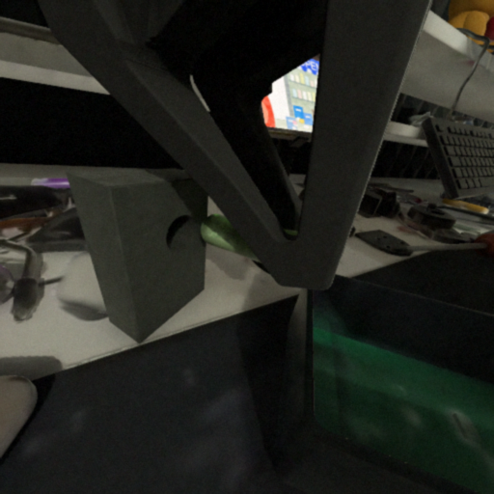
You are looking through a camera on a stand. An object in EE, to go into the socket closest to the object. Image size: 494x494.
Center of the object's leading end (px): (210, 227)
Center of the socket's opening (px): (183, 233)
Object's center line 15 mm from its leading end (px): (234, 234)
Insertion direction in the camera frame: [-0.88, -0.33, 0.35]
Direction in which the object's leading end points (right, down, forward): [-0.75, -0.25, 0.61]
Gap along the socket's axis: 5.1 mm
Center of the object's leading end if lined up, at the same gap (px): (192, 237)
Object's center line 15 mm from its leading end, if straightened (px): (239, 238)
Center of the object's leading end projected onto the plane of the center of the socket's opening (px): (201, 224)
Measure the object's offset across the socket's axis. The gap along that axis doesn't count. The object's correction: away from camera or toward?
Toward the camera.
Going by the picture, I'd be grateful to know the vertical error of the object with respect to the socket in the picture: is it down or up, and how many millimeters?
Up, 6.5 mm
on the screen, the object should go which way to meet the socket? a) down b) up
a
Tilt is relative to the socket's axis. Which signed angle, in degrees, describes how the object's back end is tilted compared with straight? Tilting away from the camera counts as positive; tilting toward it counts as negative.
-17.2°
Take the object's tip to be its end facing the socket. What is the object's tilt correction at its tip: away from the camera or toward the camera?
The tip needs 17.2° toward the camera.
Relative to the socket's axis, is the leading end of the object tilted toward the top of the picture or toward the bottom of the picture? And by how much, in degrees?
Down, 1.7°
